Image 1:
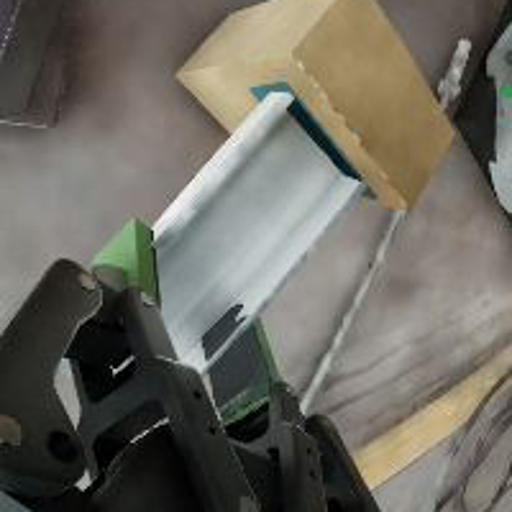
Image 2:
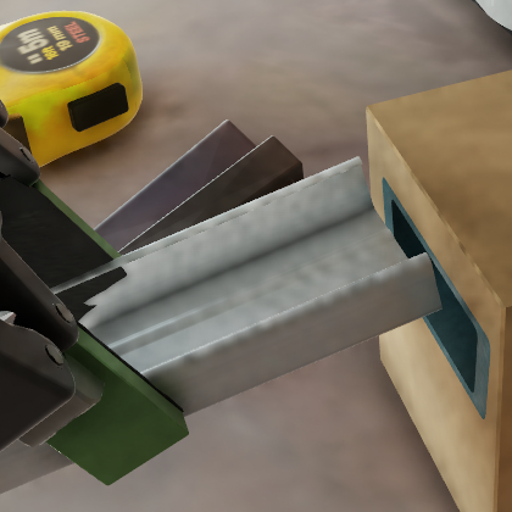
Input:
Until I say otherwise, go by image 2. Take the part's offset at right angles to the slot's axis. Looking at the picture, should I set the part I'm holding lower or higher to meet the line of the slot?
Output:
lower

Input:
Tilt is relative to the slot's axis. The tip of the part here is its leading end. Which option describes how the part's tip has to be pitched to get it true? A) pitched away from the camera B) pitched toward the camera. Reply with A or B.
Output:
A

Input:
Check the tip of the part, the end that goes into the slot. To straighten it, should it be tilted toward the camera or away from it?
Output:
Away from it

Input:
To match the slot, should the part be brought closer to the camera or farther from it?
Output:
Farther

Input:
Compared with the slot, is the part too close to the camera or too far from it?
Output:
Too close

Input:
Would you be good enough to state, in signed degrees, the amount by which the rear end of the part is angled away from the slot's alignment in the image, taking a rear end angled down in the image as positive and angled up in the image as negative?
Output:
+8°

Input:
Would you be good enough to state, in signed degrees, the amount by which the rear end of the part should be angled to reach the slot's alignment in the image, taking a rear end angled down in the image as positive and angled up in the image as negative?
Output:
-8°

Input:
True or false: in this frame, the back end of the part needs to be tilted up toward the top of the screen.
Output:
True
